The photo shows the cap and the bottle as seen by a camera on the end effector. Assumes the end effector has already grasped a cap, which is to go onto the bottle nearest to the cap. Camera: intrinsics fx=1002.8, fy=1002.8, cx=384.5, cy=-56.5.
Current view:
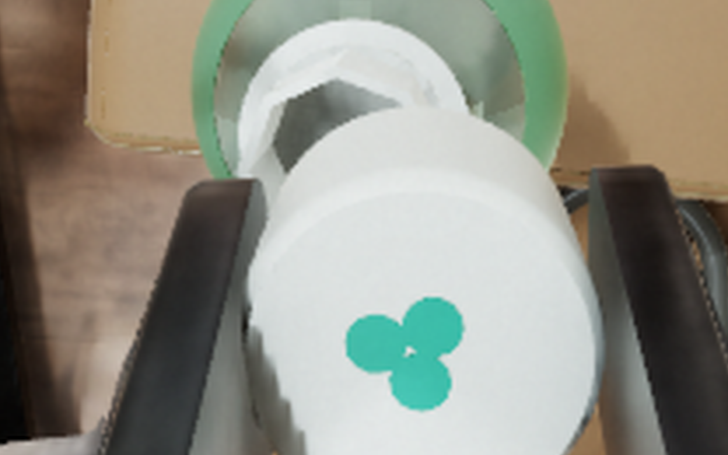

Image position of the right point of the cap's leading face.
(573, 257)
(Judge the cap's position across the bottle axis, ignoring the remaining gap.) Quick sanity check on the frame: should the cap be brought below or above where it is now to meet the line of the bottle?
Above
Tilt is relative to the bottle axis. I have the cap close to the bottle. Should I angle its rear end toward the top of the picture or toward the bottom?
Top
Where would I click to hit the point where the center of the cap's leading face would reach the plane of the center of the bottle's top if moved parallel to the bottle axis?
(422, 197)
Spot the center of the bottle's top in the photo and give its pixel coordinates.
(338, 168)
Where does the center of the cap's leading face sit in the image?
(418, 256)
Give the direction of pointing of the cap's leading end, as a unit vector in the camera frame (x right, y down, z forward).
[0.03, -0.12, 0.99]
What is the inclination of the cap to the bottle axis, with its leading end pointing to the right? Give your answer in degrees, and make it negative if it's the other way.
-1
